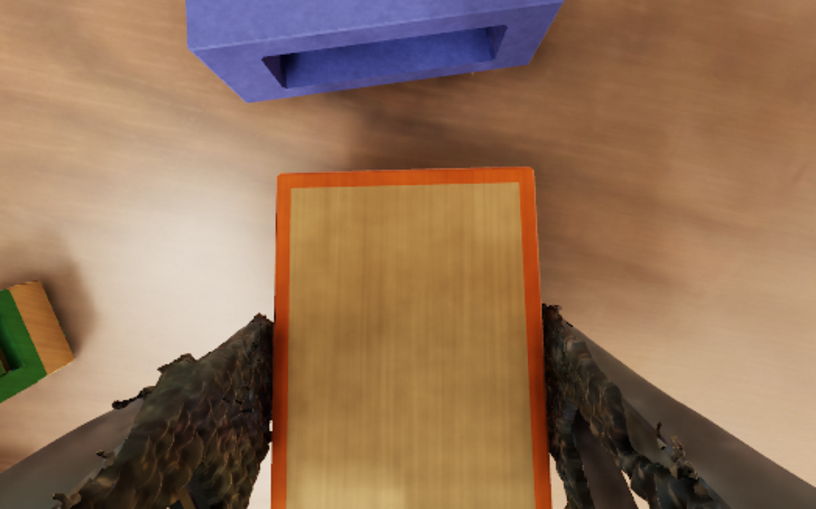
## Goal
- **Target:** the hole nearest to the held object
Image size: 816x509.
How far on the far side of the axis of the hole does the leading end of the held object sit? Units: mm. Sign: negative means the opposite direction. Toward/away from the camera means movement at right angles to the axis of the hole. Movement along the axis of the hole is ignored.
0
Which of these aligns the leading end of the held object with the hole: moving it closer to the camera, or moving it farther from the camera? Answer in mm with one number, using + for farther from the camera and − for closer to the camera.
0
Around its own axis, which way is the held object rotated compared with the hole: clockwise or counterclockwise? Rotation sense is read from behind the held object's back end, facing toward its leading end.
Counterclockwise
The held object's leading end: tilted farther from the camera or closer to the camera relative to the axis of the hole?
Closer
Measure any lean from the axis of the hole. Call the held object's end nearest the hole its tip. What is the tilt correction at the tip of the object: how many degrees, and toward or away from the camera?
4.2° away from the camera
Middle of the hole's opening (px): (388,59)
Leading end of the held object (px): (405,174)
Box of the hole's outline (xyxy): [259, 24, 508, 89]
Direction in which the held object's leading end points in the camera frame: [-0.02, -0.99, 0.10]
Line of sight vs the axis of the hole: 58.7 degrees
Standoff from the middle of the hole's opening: 34 mm
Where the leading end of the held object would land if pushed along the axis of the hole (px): (388,58)
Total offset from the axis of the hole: 0 mm
